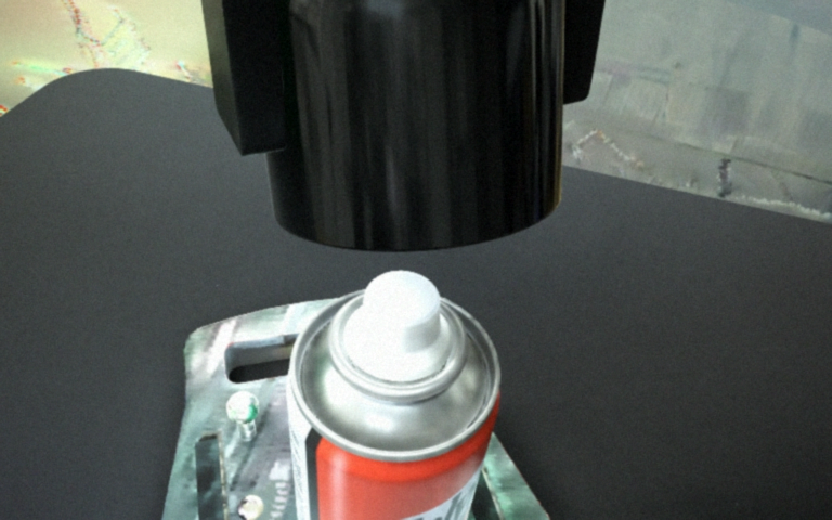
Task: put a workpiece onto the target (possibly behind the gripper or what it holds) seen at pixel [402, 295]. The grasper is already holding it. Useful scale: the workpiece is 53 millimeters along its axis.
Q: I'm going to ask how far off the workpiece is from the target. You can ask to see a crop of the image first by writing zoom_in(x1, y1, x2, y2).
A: zoom_in(200, 0, 710, 510)
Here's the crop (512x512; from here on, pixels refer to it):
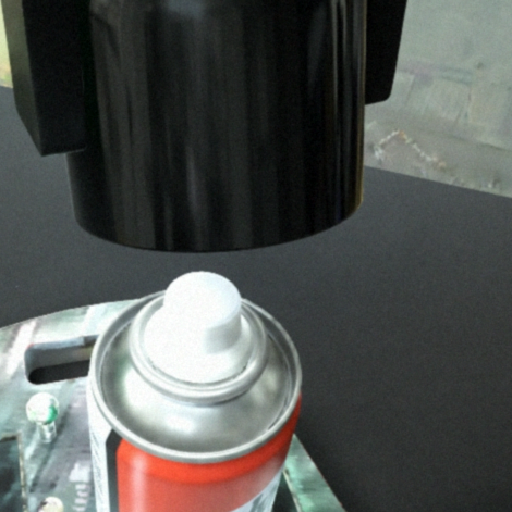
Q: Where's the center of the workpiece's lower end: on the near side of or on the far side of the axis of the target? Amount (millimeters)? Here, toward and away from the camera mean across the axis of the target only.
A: 0.3 mm to the near side
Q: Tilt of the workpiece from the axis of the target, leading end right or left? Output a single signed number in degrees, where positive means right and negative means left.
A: 9
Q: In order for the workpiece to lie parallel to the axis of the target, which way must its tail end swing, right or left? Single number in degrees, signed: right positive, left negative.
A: 9
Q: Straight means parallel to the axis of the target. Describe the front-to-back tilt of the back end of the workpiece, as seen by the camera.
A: Leaning away from the camera
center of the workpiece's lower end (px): (217, 196)
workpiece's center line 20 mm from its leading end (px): (210, 87)
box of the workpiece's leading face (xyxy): [73, 157, 362, 254]
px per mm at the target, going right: 4.7
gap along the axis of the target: 27.3 mm
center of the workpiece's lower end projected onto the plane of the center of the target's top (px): (206, 297)
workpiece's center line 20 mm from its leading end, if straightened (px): (227, 101)
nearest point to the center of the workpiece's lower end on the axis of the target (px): (213, 195)
